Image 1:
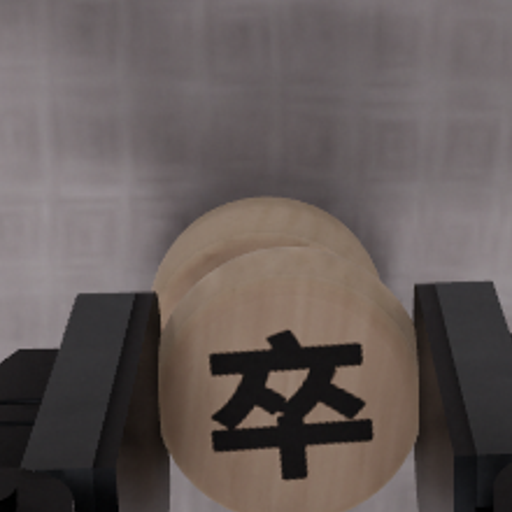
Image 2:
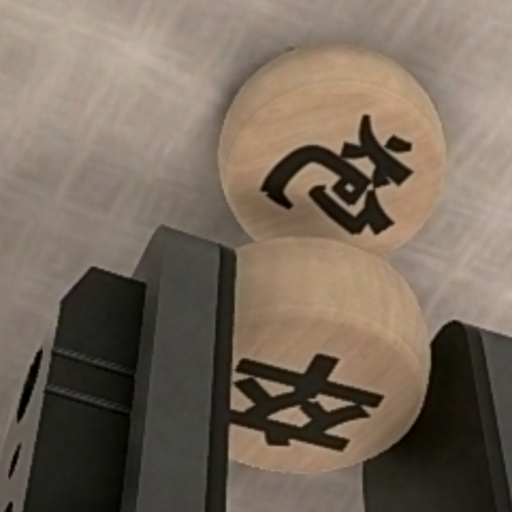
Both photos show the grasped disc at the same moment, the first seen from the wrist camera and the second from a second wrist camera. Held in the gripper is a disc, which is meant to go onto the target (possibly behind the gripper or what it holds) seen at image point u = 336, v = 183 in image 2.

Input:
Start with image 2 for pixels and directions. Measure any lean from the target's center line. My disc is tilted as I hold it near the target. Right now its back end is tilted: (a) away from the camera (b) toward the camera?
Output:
a
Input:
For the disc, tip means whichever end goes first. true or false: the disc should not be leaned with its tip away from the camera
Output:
false
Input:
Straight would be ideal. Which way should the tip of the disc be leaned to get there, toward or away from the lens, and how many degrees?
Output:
Away from the lens, 8°
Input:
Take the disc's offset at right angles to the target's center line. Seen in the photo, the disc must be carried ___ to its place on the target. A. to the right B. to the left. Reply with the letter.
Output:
A
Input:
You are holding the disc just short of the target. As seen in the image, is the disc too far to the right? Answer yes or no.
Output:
No
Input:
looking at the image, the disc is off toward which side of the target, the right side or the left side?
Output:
the left side
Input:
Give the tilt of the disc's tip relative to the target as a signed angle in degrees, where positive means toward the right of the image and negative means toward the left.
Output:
+6°
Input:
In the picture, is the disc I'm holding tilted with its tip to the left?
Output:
No
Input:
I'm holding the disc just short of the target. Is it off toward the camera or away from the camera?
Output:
It's off away from the camera.
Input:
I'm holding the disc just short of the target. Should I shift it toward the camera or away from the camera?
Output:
I should shift it toward the camera.
